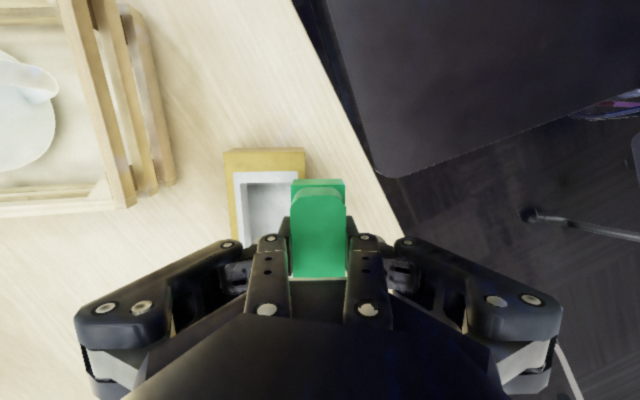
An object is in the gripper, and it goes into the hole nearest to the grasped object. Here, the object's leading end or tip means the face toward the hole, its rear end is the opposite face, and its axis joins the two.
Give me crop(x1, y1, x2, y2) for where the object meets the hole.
crop(220, 90, 480, 350)
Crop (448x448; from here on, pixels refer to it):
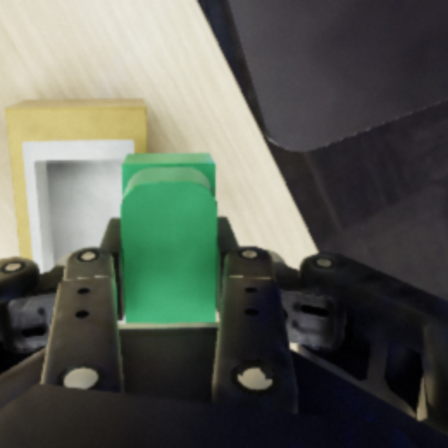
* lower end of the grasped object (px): (169, 233)
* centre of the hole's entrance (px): (84, 241)
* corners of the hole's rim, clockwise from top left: (33, 160), (124, 158), (129, 312), (47, 317)
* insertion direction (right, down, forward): [-0.10, -0.28, 0.96]
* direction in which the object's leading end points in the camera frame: [-0.01, -0.25, 0.97]
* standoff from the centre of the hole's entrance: 4.4 mm
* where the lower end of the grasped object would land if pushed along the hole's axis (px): (168, 229)
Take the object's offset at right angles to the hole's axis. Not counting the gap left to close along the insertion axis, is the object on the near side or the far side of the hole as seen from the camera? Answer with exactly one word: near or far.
near
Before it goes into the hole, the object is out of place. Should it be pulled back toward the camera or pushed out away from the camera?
Pushed out
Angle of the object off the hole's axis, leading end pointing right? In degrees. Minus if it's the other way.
5
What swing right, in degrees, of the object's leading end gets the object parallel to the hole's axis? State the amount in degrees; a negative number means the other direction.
-5
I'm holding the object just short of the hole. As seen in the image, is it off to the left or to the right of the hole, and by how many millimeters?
To the right, 32.8 mm
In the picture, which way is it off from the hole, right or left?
right
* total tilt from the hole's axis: 5°
